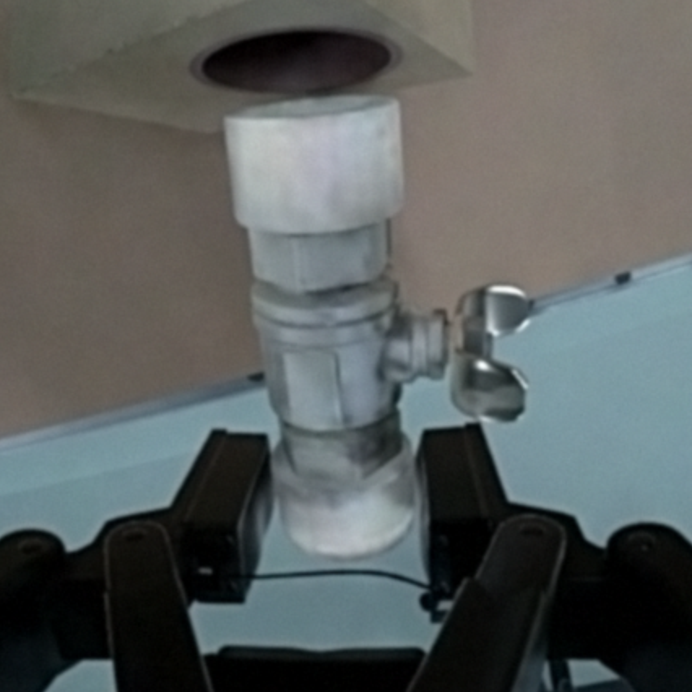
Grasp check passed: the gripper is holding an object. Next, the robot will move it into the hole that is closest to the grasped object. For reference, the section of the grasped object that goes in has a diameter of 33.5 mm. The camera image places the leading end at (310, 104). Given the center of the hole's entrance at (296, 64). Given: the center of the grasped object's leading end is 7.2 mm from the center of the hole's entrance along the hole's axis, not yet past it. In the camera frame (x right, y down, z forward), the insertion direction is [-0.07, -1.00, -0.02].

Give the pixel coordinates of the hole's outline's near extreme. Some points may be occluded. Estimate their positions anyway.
(293, 31)
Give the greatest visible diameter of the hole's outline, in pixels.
190 px
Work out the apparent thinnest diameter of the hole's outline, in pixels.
60 px
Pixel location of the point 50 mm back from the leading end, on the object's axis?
(331, 340)
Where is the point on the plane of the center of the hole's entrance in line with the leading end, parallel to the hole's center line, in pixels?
(308, 69)
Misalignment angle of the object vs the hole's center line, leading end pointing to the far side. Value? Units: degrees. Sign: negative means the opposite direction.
-22
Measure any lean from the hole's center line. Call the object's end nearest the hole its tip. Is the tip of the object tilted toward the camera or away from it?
toward
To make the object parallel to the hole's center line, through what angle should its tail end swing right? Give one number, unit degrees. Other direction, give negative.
-1
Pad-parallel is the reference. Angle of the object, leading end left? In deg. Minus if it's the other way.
1
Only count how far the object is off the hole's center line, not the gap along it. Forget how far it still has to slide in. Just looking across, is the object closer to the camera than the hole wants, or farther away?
farther away
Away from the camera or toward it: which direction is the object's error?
Away from the camera.
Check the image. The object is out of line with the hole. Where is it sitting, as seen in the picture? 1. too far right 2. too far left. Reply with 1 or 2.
1
